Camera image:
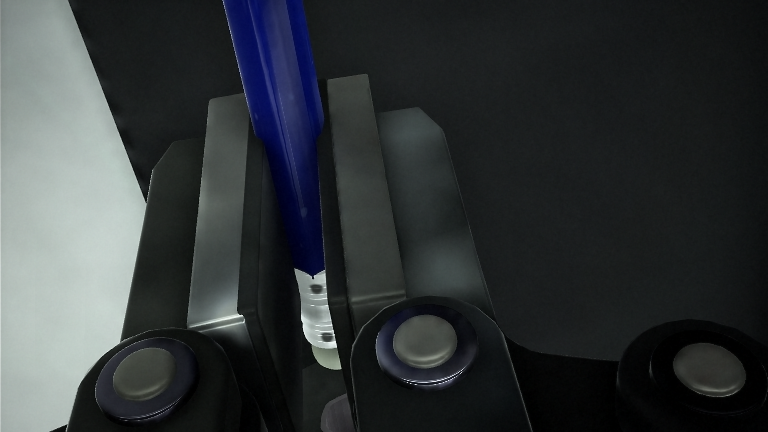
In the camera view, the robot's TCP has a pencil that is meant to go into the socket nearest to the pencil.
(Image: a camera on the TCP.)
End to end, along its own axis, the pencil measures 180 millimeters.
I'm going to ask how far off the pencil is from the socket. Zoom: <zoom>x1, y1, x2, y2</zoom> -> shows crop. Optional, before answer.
<zoom>210, 82, 560, 432</zoom>
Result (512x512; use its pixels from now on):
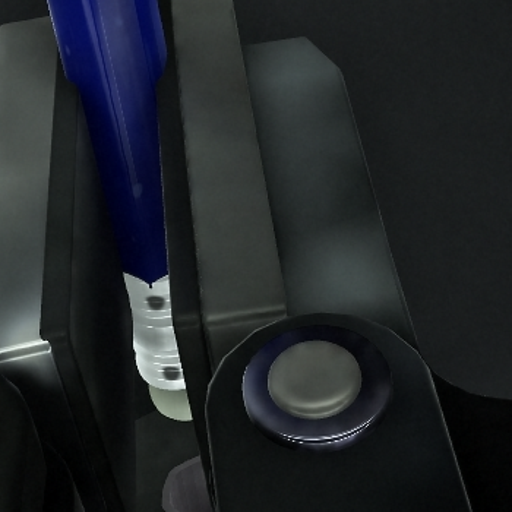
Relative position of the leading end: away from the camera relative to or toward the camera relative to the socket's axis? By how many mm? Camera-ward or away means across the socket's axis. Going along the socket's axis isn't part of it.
3.3 mm toward
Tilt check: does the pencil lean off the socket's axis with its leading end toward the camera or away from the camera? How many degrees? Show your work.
If it were straight, the pencil would be seen about 50° from end-on
It's seen about 45° from end-on
Its rear end leans 50 - 45 = 5° toward the camera, so its leading end points away from the camera
Answer: 5 degrees away
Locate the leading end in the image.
(190, 407)
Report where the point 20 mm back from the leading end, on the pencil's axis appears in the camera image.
(151, 225)
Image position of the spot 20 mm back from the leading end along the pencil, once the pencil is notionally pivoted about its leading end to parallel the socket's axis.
(149, 212)
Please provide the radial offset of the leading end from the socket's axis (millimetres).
3.3
